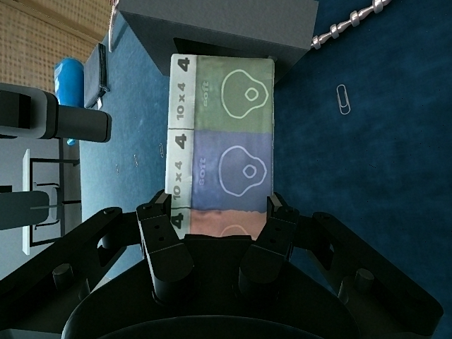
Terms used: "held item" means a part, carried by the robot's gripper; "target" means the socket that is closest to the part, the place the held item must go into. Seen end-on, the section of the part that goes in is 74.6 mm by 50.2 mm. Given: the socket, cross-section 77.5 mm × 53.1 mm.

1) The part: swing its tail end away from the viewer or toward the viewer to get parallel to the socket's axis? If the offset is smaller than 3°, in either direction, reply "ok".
away
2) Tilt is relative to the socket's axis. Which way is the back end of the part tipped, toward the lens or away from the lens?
Toward the lens
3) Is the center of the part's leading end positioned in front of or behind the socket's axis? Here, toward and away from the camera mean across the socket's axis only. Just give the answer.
in front
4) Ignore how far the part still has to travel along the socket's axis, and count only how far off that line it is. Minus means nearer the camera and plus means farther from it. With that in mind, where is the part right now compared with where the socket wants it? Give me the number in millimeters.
-4.9 mm
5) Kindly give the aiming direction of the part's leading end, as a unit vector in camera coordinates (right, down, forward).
[0.03, -1.00, 0.04]
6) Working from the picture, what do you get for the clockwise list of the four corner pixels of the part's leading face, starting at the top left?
[171, 51], [274, 56], [259, 88], [184, 85]
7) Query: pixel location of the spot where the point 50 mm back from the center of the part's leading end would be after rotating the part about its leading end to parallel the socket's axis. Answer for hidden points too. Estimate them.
[214, 133]
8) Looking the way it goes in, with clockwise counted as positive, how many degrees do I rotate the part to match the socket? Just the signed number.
+3.7
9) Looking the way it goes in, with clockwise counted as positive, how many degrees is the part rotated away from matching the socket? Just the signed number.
-3.7
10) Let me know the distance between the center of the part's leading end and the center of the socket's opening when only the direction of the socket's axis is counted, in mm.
9.7 mm
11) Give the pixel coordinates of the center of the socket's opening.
[224, 63]
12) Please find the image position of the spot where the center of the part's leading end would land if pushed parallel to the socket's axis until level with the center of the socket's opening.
[224, 60]
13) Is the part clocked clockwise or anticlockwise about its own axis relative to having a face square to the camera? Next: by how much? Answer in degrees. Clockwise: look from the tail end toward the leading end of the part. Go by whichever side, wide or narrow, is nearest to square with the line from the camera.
anticlockwise, 0.4°
